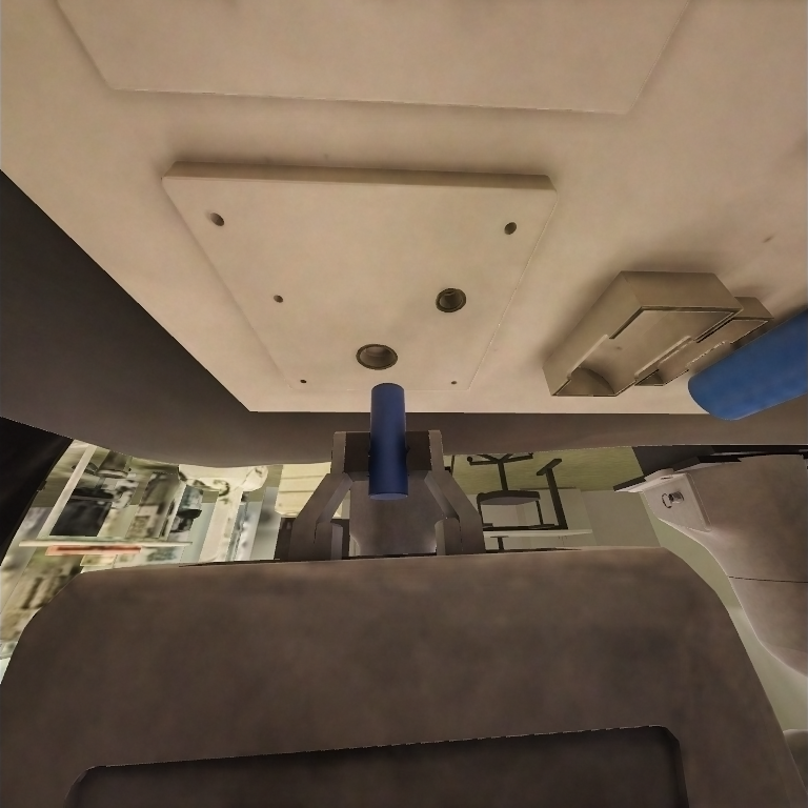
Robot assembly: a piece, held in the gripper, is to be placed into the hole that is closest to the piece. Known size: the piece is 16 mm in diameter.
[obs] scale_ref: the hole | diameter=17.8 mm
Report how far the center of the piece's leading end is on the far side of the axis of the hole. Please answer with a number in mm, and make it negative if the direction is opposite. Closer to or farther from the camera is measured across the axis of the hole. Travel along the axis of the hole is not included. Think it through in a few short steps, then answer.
Leading end at (387, 391), hole at (377, 357)
Gap along the axis ≈ 21.0 mm
Pushed straight in, it lands at (388, 356)
Its miss has a component of 2.2 px to the near side
Scale that way ≈ 1.19 px/mm
Offset = 2.2 / 1.19 = 1.8 mm
So: -1.8
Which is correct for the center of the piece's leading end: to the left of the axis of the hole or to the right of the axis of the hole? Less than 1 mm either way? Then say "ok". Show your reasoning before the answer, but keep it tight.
Leading end at (387, 391), hole at (377, 357)
Gap along the axis ≈ 21.0 mm
Pushed straight in, it lands at (388, 356)
Its miss has a component of 11.3 px right
Scale that way ≈ 1.93 px/mm
Offset = 11.3 / 1.93 = 5.9 mm
So: Right
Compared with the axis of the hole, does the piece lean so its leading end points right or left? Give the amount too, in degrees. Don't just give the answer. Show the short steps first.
Leading end at (387, 391)
30 mm back along its center line: (388, 450)
If it were straight, that would be at (386, 450)
The difference has a component of 1.7 px right
At about 2.33 px/mm, that's 1.7 / 2.33 = 0.7 mm
Its rear end leans asin(0.7 / 30) = 1° that way, so its leading end points left
So: Left, 1°
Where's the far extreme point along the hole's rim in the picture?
(377, 368)
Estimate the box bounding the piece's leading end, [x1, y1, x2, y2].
[371, 382, 404, 399]
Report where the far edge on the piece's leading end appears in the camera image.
(387, 399)
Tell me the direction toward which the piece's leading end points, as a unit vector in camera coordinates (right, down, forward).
[-0.04, -0.88, 0.47]
